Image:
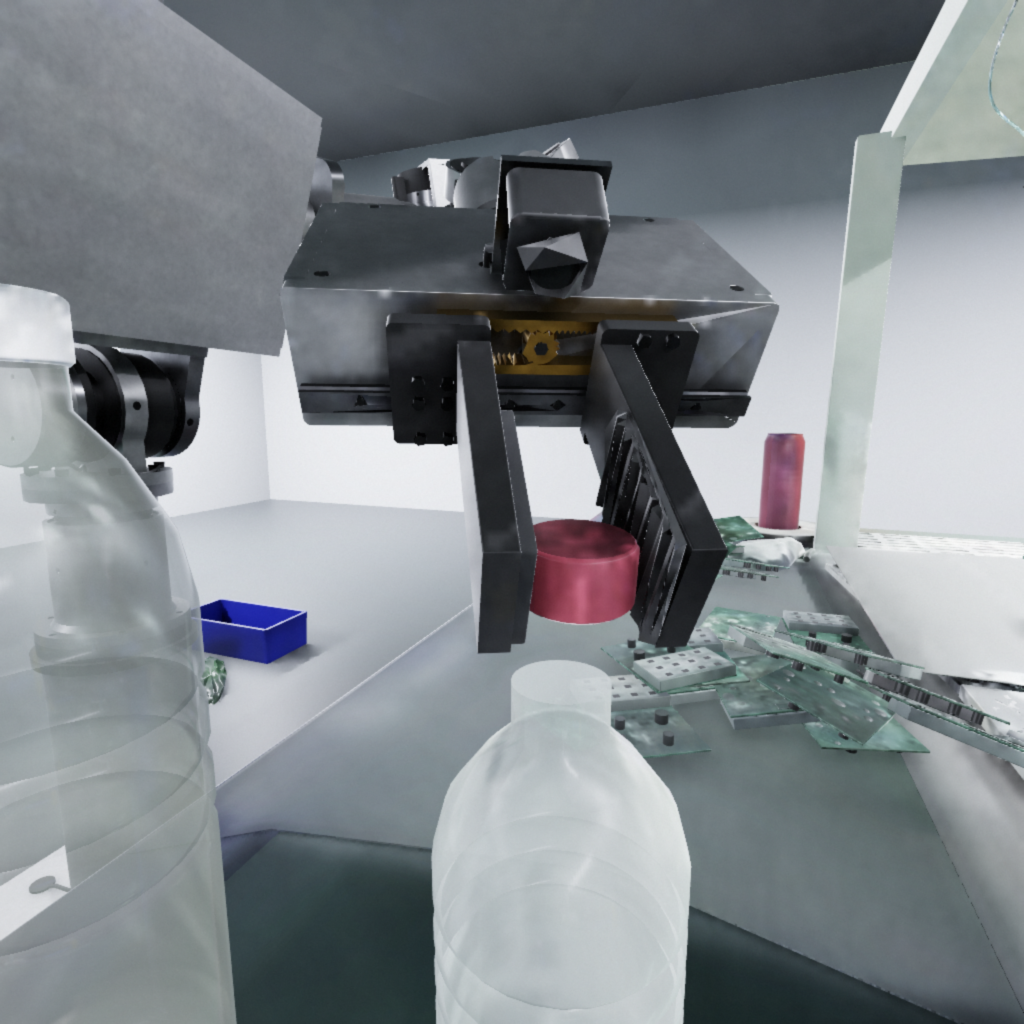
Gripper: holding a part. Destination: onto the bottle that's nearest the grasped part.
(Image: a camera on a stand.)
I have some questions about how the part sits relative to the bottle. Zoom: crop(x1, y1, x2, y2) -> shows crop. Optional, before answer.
crop(430, 520, 700, 790)
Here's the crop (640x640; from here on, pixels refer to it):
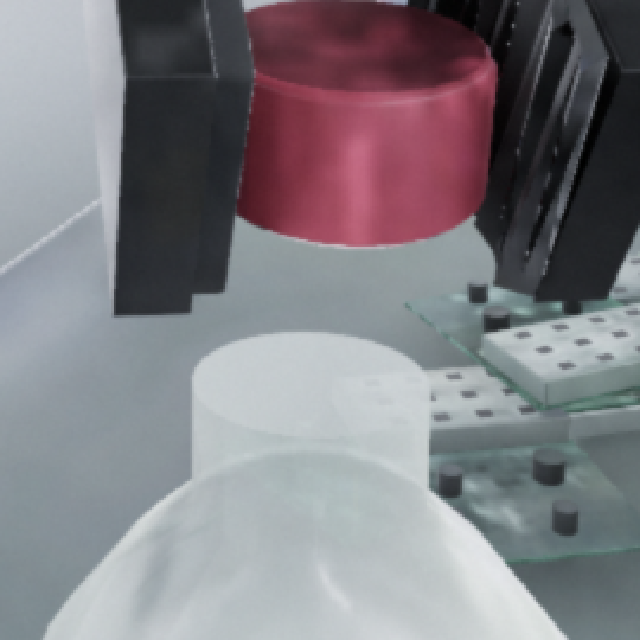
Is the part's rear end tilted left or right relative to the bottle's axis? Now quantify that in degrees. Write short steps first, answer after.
Leading end at (343, 185)
10 mm back along its center line: (349, 83)
If it were straight, that would be at (345, 78)
The difference has a component of 3.8 px right
At about 11.28 px/mm, that's 3.8 / 11.28 = 0.3 mm
Its rear end leans asin(0.3 / 10) = 2° that way, so its leading end points left
So: right, 2°
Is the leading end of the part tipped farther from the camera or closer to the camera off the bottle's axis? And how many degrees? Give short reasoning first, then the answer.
Leading end at (343, 185)
10 mm back along its center line: (349, 83)
If it were straight, that would be at (345, 78)
The difference has a component of 3.9 px closer to the camera
At about 2.61 px/mm, that's 3.9 / 2.61 = 1.5 mm
Its rear end leans asin(1.5 / 10) = 9° that way, so its leading end points farther from the camera
So: farther, 9°
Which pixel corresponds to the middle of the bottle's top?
(310, 380)
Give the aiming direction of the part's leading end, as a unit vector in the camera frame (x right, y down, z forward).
[-0.02, 0.95, 0.31]
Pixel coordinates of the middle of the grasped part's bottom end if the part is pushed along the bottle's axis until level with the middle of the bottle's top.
(339, 376)
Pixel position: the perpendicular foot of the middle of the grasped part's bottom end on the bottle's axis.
(313, 188)
